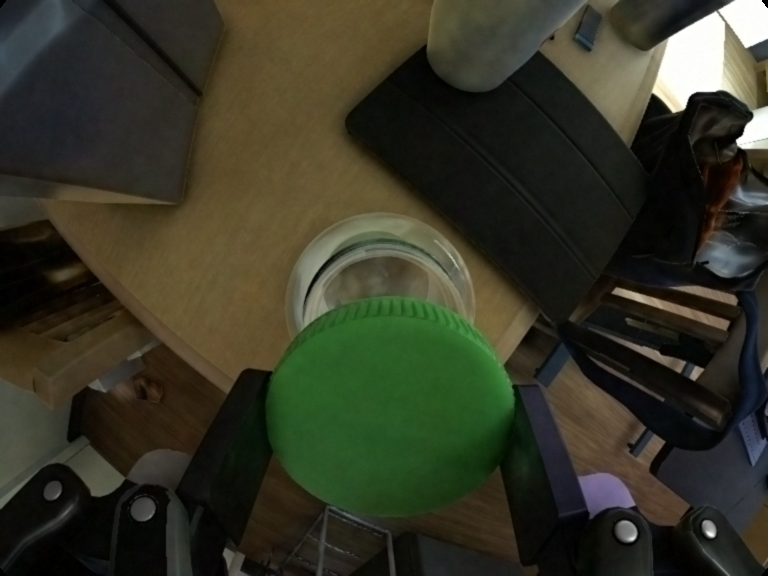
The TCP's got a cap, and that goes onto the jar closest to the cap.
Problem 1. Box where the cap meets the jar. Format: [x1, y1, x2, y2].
[260, 150, 640, 530]
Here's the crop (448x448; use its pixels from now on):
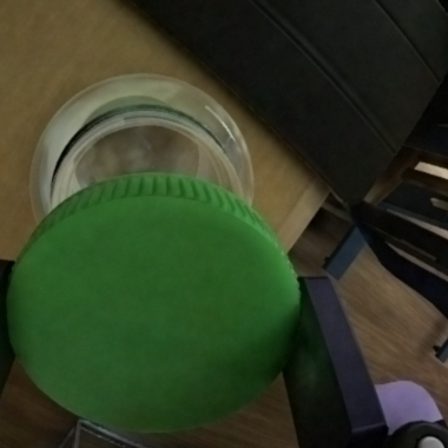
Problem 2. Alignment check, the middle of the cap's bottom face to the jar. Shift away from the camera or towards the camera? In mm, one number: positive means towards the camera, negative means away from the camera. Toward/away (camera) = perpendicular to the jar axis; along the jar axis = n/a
+15.8
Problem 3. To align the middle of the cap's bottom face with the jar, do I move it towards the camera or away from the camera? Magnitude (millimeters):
towards, 15.8 mm
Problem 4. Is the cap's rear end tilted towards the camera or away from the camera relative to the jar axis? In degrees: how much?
away, 5 degrees
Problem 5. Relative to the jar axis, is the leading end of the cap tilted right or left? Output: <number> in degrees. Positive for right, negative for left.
+5
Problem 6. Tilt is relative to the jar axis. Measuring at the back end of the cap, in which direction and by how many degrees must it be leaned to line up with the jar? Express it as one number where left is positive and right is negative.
-5°
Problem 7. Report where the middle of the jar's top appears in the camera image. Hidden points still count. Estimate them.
(148, 219)
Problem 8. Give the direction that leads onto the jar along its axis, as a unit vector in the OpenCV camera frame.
[-0.05, -0.11, 0.99]
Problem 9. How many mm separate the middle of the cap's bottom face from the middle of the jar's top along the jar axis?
Hard to tell from nearly end-on: probably 11 to 22 mm. A look from the side would settle it.
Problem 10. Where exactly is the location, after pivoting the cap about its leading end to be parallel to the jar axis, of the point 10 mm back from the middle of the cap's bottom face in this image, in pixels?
(156, 331)
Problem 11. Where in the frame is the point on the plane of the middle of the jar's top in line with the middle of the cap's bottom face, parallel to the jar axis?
(149, 280)
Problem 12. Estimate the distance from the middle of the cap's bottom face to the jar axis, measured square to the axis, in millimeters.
15.9 mm
